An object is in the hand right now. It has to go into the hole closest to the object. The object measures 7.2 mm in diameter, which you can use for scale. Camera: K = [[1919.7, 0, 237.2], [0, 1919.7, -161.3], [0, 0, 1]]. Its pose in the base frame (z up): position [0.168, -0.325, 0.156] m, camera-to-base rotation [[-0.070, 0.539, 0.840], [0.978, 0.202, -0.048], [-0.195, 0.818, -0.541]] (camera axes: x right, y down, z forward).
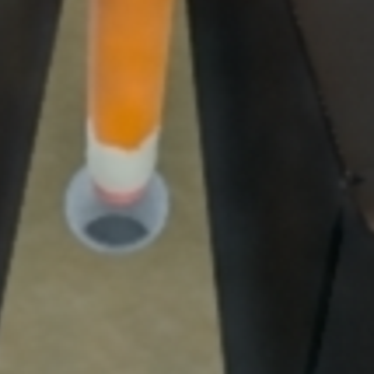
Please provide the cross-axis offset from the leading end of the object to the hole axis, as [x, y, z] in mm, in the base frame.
[0.0, -0.5, -1.6]

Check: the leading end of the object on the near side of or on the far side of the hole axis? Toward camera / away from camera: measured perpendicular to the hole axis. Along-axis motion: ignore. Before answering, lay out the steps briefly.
Leading end at x=120, y=178, hole at x=116, y=203
Gap along the axis ≈ 11.4 mm
Pushed straight in, it lands at x=118, y=217
Its miss has a component of 14.4 px to the near side
Scale that way ≈ 8.34 px/mm
Offset = 14.4 / 8.34 = 1.7 mm
So: near side

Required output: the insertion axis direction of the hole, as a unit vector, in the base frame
[1.00, 0.00, 0.00]

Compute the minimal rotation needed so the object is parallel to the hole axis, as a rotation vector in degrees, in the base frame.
[0, -4, 1]

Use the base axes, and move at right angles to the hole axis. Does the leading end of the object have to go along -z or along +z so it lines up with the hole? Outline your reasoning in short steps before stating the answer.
Move right ≈ -0.2 mm, along [0.00, 0.98, -0.19]
Move to the far side ≈ 1.7 mm, along [0.00, -0.19, -0.98]
z: -0.2 × -0.19 + 1.7 × -0.98 = -1.6 mm
So: -z

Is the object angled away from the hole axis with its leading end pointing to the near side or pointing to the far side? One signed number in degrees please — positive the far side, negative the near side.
+4

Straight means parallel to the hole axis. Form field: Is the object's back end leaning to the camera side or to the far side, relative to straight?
The back end leans 4° to the camera side.

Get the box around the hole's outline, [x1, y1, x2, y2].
[70, 160, 162, 247]

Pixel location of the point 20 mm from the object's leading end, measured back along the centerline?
x=123, y=114

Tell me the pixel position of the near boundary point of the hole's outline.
x=114, y=247

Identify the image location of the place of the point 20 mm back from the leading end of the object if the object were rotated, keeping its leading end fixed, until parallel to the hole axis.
x=123, y=100
